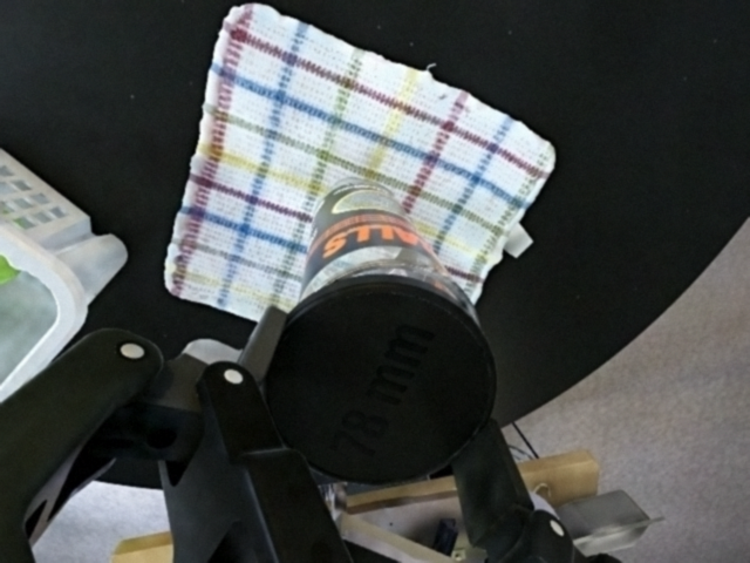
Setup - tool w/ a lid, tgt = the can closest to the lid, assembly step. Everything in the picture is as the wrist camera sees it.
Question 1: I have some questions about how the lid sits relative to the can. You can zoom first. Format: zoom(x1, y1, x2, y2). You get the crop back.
zoom(260, 170, 600, 510)
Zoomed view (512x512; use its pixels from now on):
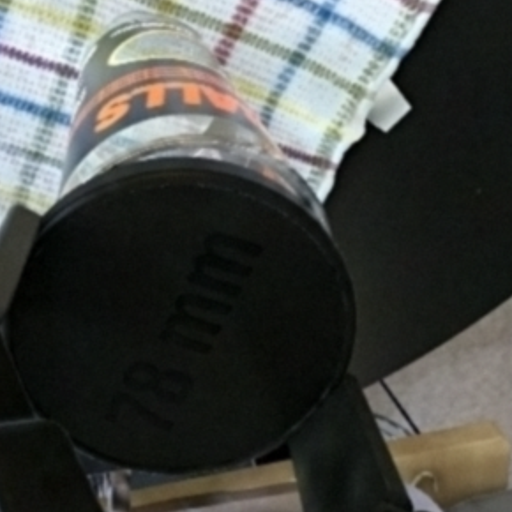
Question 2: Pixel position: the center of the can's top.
(191, 273)
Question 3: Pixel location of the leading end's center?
(178, 315)
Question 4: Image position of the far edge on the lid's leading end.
(204, 445)
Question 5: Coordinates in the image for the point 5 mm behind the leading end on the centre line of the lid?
(179, 328)
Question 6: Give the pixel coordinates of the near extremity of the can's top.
(166, 139)
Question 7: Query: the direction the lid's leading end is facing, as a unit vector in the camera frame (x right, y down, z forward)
[-0.03, -0.34, 0.94]
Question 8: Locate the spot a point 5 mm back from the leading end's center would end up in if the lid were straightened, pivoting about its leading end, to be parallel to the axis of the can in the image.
(180, 329)
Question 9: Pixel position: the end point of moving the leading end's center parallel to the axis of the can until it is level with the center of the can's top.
(172, 277)
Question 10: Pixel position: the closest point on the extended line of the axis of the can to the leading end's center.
(199, 311)
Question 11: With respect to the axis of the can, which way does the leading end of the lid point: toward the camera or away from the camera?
away
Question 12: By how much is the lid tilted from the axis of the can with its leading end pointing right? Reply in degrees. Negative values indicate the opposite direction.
+3
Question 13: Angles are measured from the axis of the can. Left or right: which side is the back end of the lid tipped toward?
Left
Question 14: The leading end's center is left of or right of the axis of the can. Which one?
left
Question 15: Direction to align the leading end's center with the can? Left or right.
right
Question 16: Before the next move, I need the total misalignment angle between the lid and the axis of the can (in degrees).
5°
